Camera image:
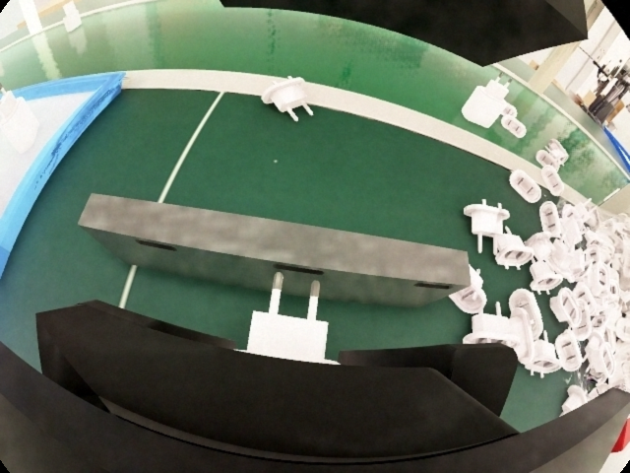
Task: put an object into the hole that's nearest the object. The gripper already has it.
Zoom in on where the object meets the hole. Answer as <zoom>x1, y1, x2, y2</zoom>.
<zoom>230, 240, 390, 400</zoom>
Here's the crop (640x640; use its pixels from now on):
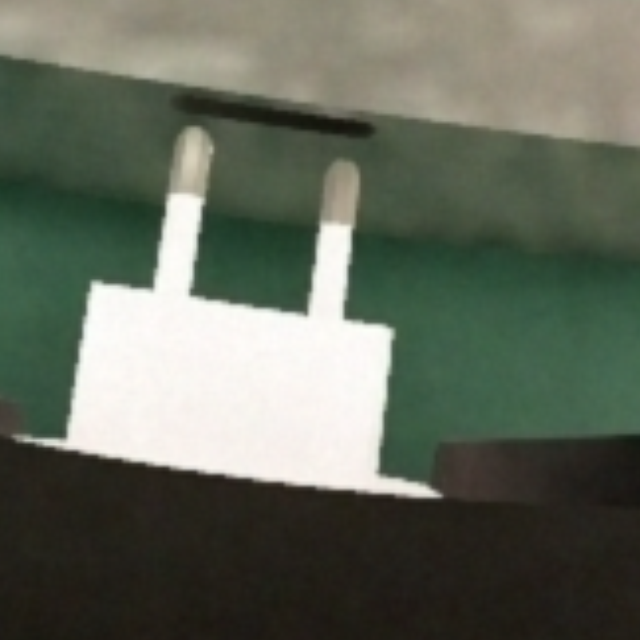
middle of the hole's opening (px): (272, 117)
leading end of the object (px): (272, 146)
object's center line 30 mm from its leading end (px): (234, 423)
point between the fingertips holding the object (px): (221, 485)
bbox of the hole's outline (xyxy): [165, 96, 378, 136]
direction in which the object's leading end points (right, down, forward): [0.12, -0.93, 0.34]
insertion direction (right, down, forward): [0.09, -0.89, 0.44]
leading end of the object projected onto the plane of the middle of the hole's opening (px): (276, 117)

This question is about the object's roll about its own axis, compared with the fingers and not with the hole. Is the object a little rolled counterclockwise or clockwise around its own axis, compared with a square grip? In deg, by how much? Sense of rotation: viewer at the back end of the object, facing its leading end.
clockwise, 20°

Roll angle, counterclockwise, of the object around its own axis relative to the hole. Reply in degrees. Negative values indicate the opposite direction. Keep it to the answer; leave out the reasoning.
-19

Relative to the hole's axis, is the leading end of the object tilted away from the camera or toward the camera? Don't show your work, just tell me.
toward

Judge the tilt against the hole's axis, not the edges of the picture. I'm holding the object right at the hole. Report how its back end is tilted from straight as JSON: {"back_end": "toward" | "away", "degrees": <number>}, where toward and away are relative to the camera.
{"back_end": "away", "degrees": 6}

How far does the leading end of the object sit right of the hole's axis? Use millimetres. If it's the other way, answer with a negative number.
0.4

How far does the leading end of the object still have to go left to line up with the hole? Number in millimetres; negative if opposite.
0.4
